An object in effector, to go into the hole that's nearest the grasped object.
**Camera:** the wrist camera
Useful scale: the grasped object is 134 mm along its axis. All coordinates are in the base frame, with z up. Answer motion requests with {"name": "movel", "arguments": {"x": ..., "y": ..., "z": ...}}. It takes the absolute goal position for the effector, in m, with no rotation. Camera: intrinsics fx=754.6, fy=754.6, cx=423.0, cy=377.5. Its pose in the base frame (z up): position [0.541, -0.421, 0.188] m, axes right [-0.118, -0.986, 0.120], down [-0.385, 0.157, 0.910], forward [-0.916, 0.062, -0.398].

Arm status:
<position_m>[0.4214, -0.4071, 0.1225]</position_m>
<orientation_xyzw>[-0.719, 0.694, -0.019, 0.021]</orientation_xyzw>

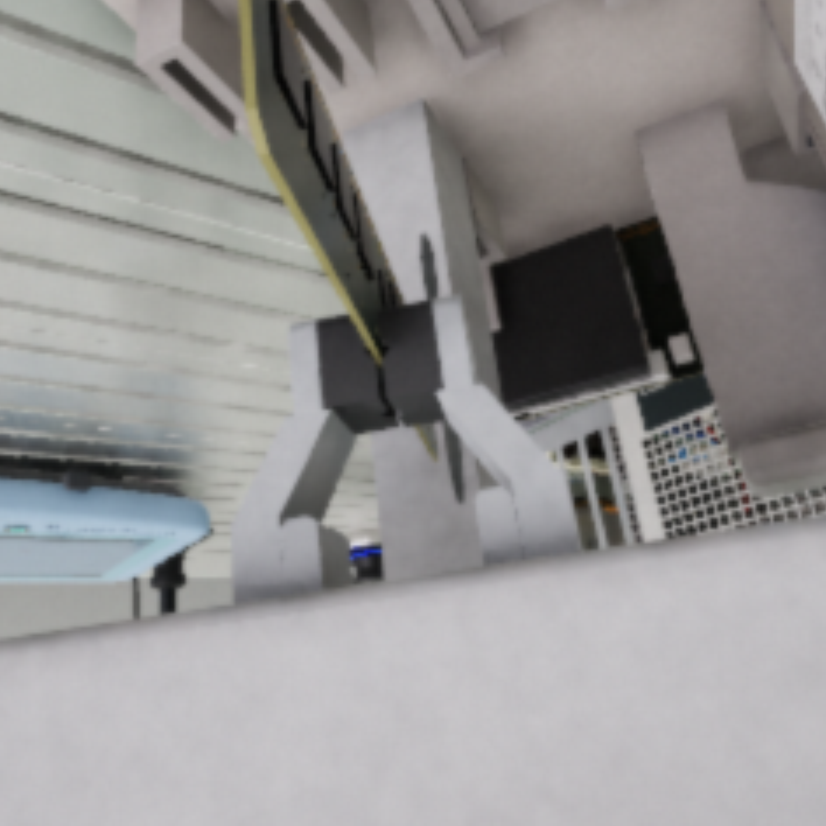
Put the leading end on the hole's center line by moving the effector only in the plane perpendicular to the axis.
{"name": "movel", "arguments": {"x": 0.4221, "y": -0.4091, "z": 0.1312}}
